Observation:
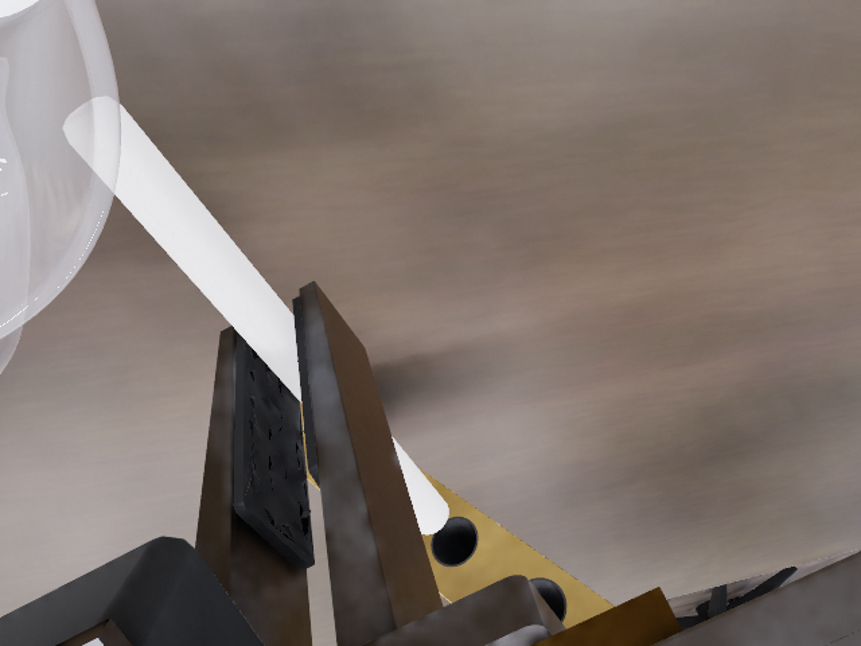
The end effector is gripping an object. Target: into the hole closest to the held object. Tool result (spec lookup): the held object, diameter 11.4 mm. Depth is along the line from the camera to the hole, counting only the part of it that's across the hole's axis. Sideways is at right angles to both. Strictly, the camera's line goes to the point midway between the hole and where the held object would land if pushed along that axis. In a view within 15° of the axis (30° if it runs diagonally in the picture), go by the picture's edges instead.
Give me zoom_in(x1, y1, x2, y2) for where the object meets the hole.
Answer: zoom_in(340, 460, 490, 610)
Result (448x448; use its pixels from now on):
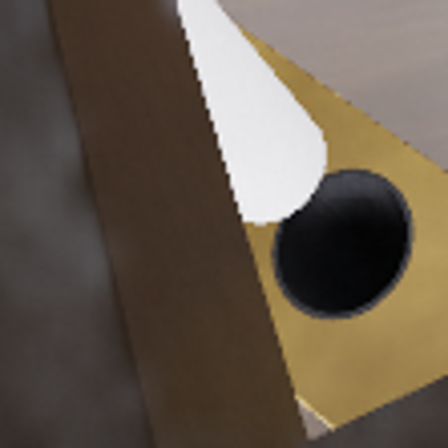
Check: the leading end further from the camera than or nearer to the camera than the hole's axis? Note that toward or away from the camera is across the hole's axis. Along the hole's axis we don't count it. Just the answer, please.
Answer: further
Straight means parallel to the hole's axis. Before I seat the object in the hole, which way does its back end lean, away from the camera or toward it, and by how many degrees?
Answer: Away from the camera, by 6.6 degrees.
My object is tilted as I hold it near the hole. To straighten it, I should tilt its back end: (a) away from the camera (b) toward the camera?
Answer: b
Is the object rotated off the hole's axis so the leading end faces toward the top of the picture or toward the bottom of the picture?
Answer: down
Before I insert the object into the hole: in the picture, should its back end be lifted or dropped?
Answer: Dropped
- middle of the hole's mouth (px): (342, 242)
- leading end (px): (274, 171)
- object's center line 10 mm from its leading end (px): (227, 116)
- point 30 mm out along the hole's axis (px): (202, 112)
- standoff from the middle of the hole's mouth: 6 mm
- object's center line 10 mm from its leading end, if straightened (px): (229, 128)
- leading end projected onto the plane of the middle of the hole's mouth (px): (299, 195)
